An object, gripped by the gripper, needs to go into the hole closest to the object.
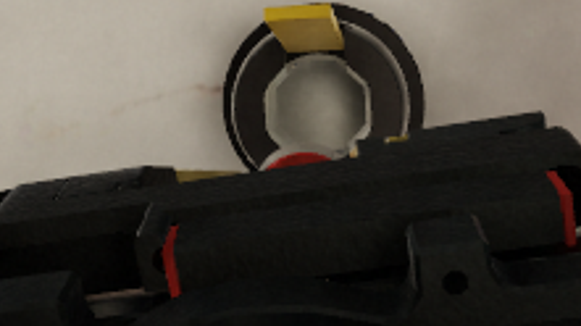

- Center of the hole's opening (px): [318, 117]
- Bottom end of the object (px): [306, 191]
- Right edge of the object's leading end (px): [358, 191]
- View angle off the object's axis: 21°
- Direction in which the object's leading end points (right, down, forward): [0.05, -0.22, 0.97]

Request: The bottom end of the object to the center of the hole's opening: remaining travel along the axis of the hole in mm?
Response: Unclear when looking along the axis: about 16 to 38 mm. A side view would settle it.
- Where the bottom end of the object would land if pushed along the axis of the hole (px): [318, 166]
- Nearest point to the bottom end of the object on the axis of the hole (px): [305, 135]

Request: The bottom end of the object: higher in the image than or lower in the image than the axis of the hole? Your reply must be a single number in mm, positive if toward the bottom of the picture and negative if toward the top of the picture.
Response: 12.0

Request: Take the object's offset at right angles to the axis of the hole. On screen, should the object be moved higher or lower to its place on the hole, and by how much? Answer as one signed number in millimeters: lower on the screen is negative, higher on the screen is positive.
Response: +12.0 mm

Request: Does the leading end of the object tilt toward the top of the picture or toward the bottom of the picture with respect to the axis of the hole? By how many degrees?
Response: Unclear from this view: probably between 17° up and 26° down. I'd look again from closer, or from another side.
